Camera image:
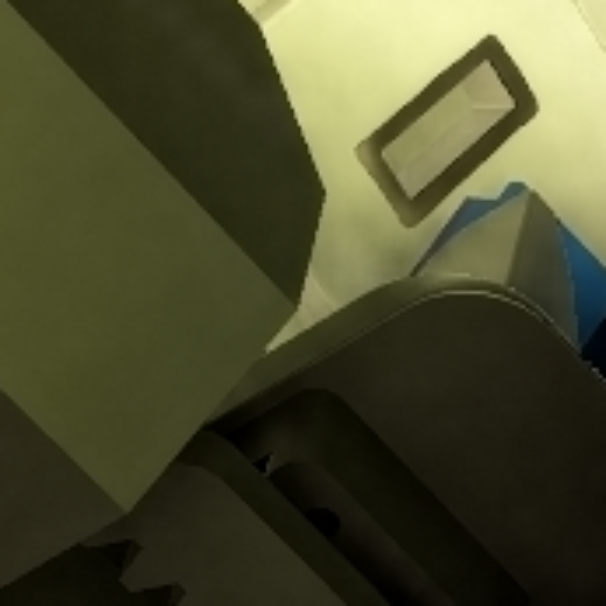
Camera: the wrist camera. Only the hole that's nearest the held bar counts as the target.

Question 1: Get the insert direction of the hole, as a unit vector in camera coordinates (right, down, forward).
[-0.50, 0.12, 0.86]
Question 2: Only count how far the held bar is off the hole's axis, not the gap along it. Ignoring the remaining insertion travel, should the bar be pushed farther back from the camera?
Yes.
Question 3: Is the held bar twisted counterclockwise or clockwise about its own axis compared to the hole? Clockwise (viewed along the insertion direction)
Counterclockwise
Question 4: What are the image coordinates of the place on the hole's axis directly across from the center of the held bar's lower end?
[509, 128]
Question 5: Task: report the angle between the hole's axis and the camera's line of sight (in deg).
31.2 degrees
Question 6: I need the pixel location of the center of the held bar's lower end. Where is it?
[438, 279]
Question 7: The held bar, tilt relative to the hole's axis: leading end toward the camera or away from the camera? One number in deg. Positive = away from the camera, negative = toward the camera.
-0.2
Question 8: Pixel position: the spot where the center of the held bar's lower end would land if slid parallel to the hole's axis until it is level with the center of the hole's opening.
[382, 272]
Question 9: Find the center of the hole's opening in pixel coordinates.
[451, 128]
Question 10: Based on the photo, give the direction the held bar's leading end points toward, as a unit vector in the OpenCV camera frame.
[-0.50, 0.12, 0.86]
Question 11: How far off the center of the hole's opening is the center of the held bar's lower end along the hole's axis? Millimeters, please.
13.0 mm
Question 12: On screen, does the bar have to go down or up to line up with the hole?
Up
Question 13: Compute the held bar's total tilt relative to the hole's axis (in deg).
0.2 degrees
